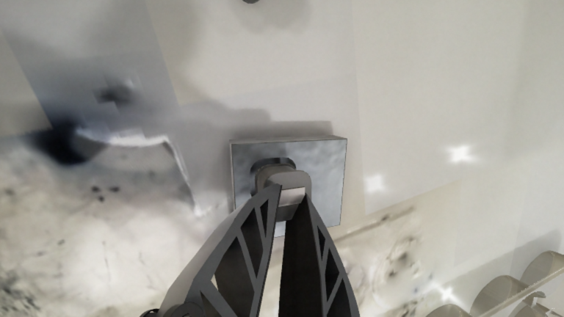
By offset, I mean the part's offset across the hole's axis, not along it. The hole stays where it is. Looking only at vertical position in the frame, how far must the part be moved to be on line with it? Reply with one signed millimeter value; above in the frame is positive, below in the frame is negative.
-1 mm
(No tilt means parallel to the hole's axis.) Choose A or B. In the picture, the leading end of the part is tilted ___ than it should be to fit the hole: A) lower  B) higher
A
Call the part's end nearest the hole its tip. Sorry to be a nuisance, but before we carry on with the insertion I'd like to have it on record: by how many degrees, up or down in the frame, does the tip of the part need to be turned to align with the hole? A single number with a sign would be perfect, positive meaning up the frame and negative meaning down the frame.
+4°
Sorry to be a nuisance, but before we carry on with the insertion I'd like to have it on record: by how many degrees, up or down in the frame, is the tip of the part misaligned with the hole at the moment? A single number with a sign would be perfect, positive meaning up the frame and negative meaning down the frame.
-4°
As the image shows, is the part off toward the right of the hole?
No
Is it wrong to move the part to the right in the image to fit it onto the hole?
No
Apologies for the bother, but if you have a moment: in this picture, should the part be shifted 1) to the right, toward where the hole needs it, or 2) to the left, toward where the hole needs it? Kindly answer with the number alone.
1
